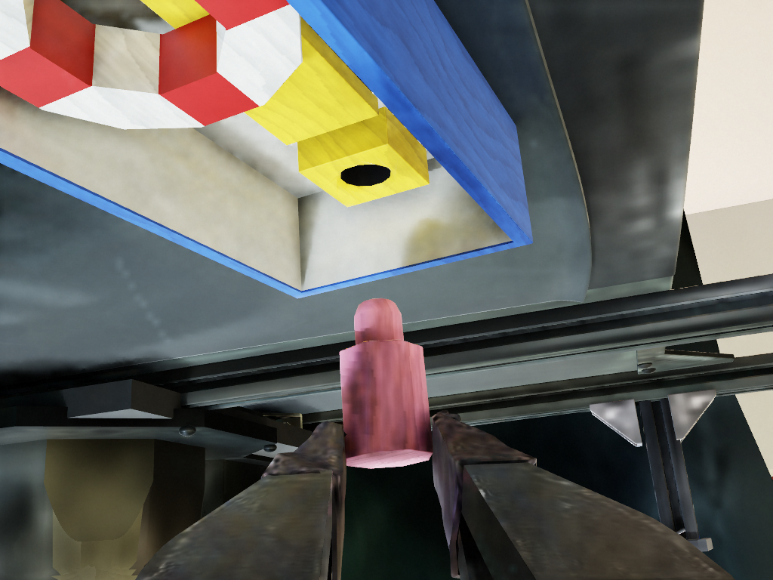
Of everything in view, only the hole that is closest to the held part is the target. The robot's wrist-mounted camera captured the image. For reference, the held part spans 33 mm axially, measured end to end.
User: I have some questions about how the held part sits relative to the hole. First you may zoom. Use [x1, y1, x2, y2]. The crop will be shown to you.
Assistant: [170, 90, 580, 500]
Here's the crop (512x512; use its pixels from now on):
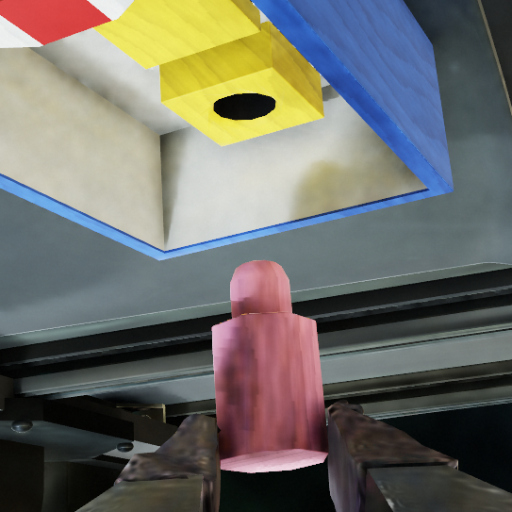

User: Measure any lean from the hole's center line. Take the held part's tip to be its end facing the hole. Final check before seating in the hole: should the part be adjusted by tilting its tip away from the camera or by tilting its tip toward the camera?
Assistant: It should be adjusted by tilting its tip 4.6° toward the camera.
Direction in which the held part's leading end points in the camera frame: [-0.08, -0.92, 0.39]
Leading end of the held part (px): (258, 268)

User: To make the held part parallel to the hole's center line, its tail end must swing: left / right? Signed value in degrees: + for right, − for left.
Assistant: -0.3

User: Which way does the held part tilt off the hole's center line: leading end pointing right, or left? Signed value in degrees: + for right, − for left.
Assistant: -0.3
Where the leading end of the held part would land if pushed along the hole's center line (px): (246, 115)

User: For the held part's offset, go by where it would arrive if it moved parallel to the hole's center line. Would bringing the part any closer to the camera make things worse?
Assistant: No
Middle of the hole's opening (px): (245, 110)
